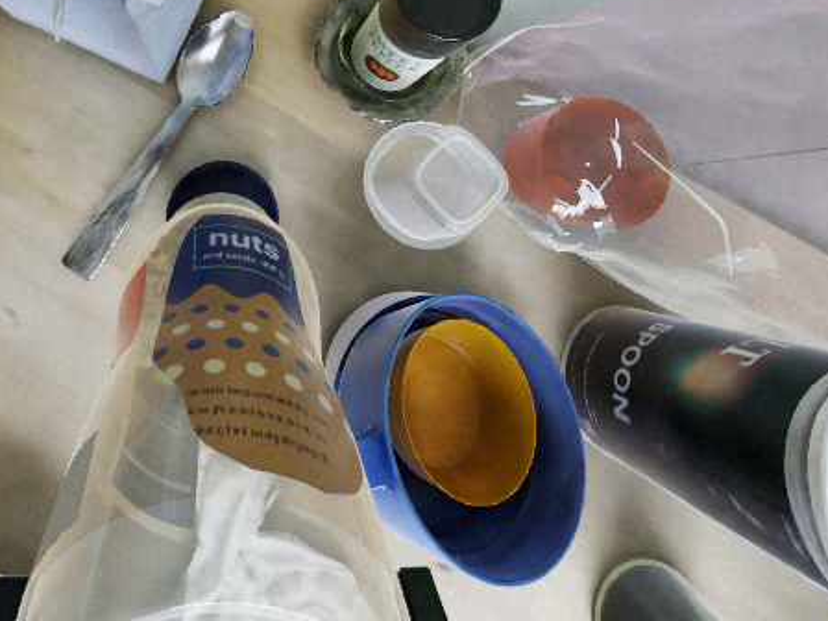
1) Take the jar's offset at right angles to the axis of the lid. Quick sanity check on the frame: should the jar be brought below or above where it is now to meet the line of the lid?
Above
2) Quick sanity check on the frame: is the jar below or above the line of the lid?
Below
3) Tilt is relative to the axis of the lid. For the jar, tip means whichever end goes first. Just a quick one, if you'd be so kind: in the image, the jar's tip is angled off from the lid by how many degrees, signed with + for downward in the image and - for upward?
-22°
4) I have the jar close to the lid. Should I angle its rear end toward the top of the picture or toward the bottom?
Top
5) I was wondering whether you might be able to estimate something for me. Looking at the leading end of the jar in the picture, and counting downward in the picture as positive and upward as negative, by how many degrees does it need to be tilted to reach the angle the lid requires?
+22°
